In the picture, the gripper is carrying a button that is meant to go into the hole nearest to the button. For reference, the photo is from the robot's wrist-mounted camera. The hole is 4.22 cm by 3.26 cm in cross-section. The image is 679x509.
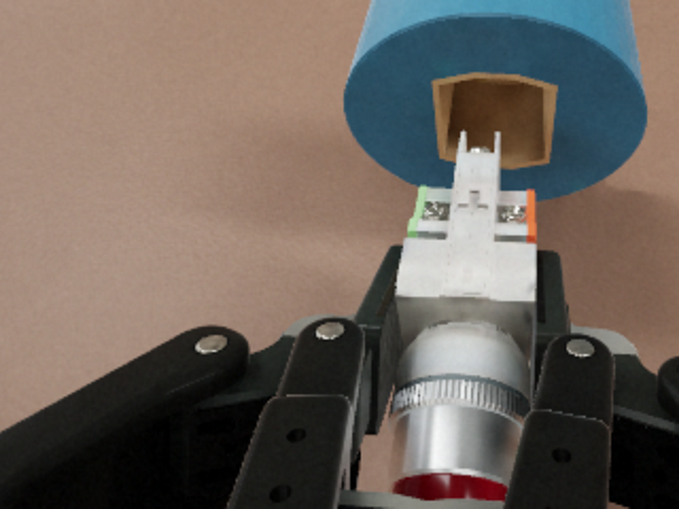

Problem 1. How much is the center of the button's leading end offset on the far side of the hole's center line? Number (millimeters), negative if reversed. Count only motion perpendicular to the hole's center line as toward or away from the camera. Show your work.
Leading end at (481, 169), hole at (494, 124)
Gap along the axis ≈ 16.5 mm
Pushed straight in, it lands at (485, 123)
Its miss has a component of 0.9 px nearer to the camera
Scale that way ≈ 2.01 px/mm
Offset = 0.9 / 2.01 = 0.4 mm
Final answer: -0.4

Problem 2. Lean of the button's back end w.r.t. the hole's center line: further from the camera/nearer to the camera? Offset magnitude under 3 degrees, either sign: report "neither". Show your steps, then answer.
If it were straight, the button would be seen about 57° from end-on
It's seen about 51° from end-on
Its back end leans 57 - 51 = 6° nearer to the camera, so its leading end points further from the camera
Final answer: nearer

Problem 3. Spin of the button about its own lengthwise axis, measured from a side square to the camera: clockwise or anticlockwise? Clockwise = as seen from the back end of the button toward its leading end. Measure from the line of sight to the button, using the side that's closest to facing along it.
anticlockwise

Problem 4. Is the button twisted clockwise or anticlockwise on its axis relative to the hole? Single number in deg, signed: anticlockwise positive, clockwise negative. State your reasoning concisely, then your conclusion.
Across its leading end, its midline runs from (463, 168) to (499, 170)
Matched to the hole, that would run from (463, 168) to (499, 170)
So it's rolled about 0°
Final answer: 0

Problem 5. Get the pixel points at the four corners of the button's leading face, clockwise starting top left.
(461, 128), (500, 130), (499, 206), (465, 204)

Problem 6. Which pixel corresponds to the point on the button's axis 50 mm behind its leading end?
(466, 349)

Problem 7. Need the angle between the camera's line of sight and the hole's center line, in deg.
53 degrees

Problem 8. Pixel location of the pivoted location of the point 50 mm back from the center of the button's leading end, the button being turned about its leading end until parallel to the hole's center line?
(466, 359)
